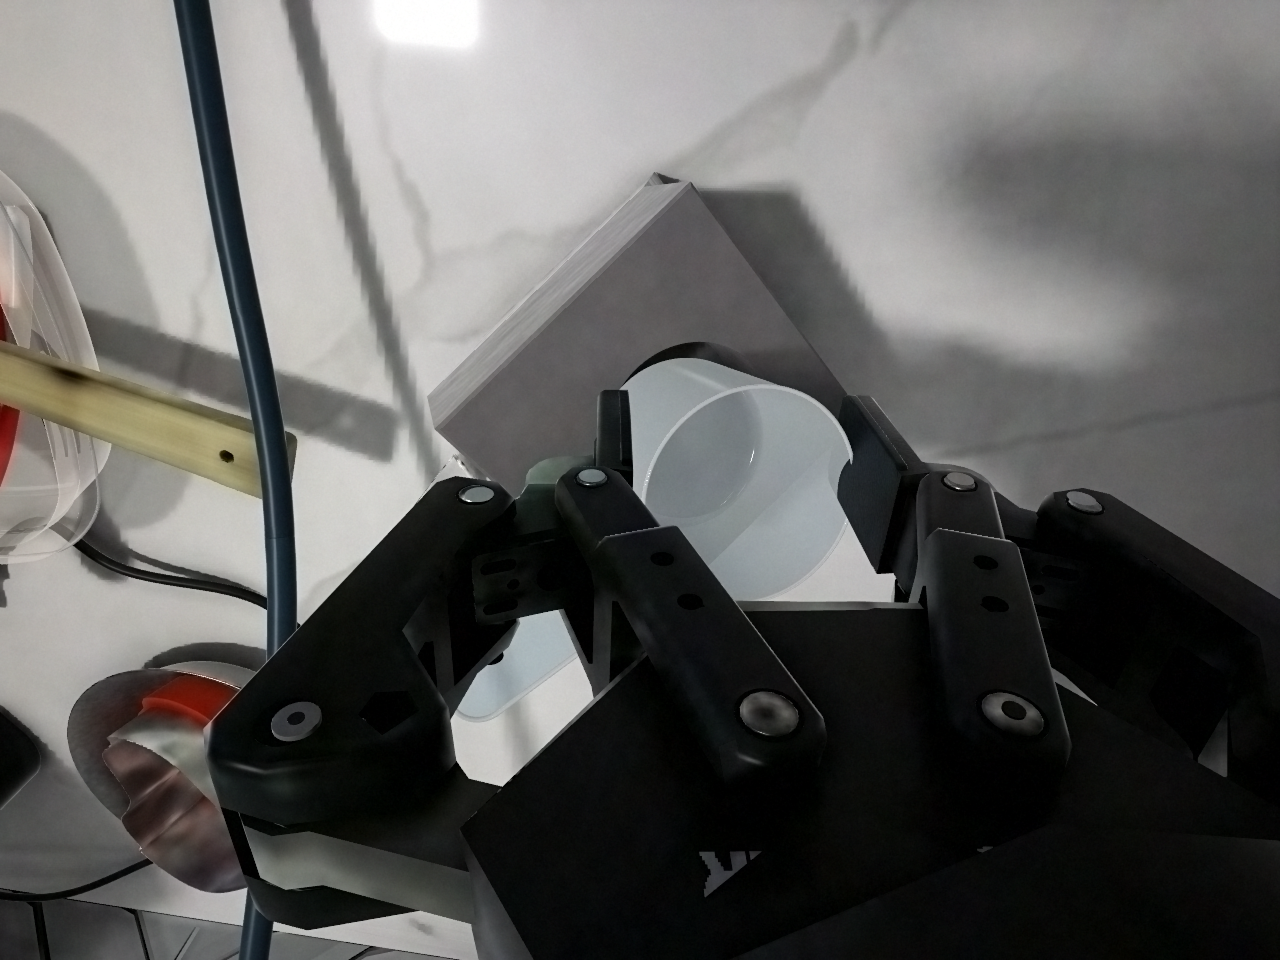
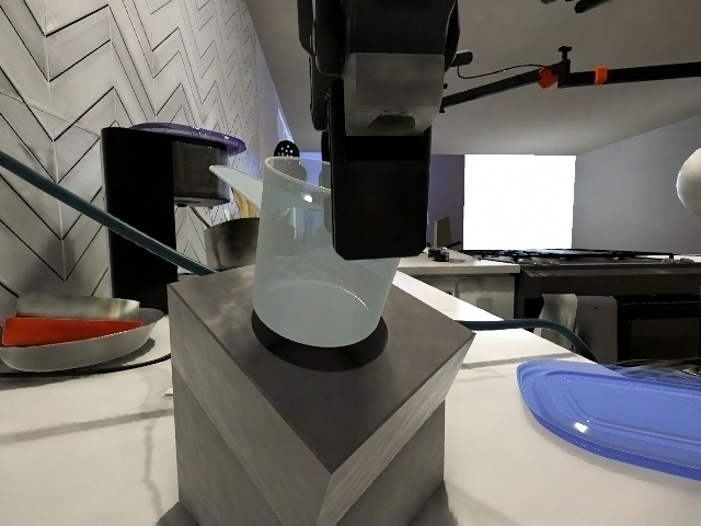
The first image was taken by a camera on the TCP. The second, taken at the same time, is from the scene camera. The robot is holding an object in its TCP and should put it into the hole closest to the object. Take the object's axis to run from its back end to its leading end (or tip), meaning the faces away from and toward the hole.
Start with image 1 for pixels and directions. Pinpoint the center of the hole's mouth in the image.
(693, 432)
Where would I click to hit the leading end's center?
(678, 443)
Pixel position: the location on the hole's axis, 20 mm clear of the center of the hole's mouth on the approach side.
(723, 454)
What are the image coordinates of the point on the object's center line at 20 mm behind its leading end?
(705, 463)
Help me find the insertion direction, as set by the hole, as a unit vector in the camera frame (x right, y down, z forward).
[-0.30, -0.31, 0.90]
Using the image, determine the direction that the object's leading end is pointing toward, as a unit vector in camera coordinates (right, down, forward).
[-0.27, -0.29, 0.92]
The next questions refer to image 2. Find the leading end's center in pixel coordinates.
(316, 308)
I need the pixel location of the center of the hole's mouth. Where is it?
(322, 319)
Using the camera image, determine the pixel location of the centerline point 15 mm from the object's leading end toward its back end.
(324, 271)
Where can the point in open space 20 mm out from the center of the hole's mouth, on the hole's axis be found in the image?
(332, 270)
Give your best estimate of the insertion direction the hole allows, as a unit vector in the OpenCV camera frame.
[-0.20, 0.88, 0.43]
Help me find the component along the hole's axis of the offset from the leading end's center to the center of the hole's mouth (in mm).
1.4
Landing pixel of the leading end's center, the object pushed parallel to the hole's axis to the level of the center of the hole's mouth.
(316, 311)
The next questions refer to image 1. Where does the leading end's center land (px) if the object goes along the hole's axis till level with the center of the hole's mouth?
(676, 442)
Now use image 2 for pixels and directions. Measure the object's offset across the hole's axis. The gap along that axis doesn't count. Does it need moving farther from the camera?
No.
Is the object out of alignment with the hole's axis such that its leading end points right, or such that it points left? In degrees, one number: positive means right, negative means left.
-1.3
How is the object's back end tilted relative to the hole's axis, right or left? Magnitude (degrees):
1.3 degrees right
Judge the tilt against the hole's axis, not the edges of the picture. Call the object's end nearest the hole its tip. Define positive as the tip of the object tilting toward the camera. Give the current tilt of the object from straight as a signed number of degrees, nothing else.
1.6
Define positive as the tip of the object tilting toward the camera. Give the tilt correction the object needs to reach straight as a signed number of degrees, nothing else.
-1.6
